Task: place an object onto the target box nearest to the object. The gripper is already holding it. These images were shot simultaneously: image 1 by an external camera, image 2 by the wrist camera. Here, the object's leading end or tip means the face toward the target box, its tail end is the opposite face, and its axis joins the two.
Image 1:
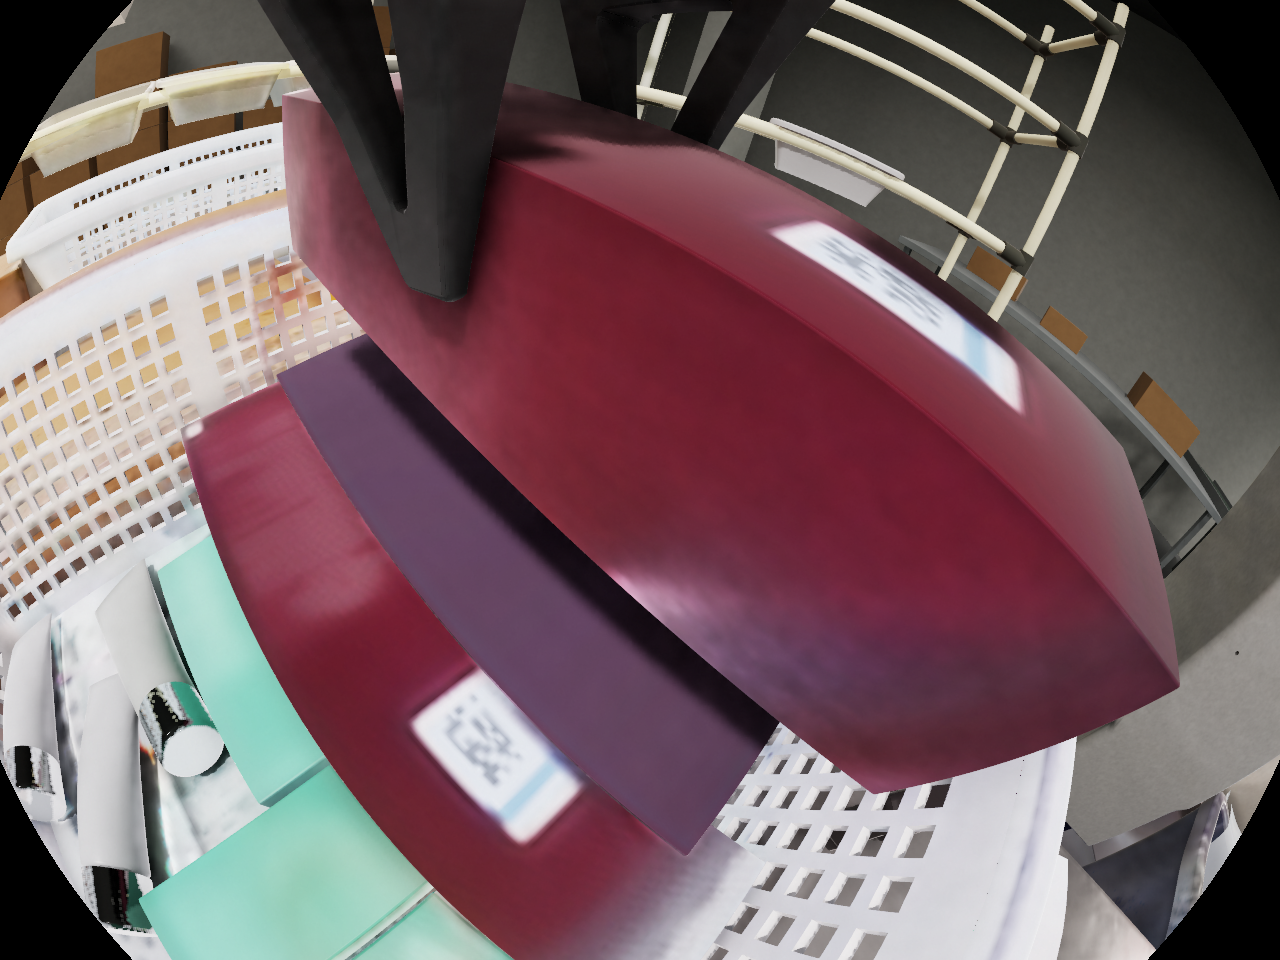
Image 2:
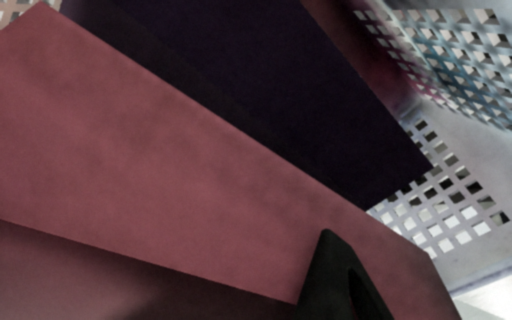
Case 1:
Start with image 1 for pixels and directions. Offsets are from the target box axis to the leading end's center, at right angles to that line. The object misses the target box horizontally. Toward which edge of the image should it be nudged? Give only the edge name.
left
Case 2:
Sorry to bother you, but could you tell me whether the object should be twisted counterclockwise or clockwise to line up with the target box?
Clockwise
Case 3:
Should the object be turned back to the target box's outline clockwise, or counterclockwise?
clockwise
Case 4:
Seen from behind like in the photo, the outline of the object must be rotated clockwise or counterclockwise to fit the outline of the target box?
clockwise
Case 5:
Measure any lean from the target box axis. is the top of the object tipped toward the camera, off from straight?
yes
